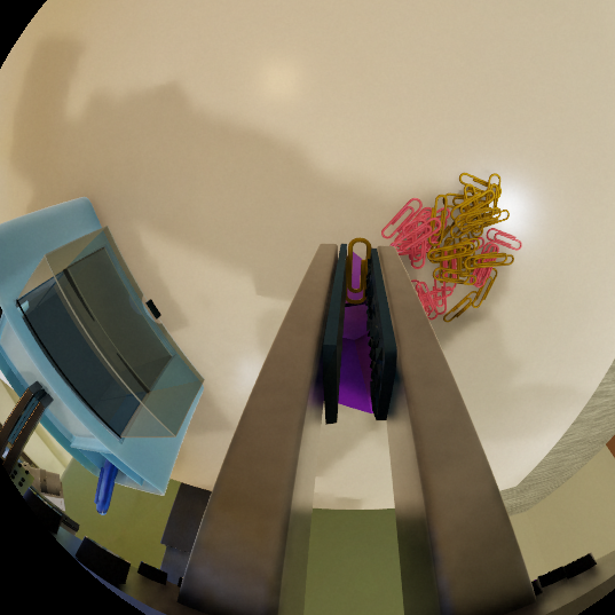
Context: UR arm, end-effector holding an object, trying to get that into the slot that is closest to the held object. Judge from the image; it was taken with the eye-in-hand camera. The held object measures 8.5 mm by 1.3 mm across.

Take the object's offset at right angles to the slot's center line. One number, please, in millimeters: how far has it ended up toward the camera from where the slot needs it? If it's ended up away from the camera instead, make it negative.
+2.0 mm
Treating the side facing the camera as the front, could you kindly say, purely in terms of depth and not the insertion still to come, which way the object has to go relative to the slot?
Toward the back
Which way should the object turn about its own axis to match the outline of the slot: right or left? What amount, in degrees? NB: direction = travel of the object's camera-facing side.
right, 5 degrees
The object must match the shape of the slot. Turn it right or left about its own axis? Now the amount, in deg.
right, 5 degrees
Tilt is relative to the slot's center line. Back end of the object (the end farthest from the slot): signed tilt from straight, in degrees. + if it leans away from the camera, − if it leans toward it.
-21°
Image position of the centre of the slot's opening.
(353, 304)
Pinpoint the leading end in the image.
(354, 303)
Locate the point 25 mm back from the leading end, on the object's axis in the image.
(357, 249)
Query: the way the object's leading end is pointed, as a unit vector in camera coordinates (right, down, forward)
[-0.05, 0.75, 0.66]
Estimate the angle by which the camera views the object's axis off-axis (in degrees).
40 degrees
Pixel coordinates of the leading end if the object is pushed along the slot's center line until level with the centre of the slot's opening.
(355, 306)
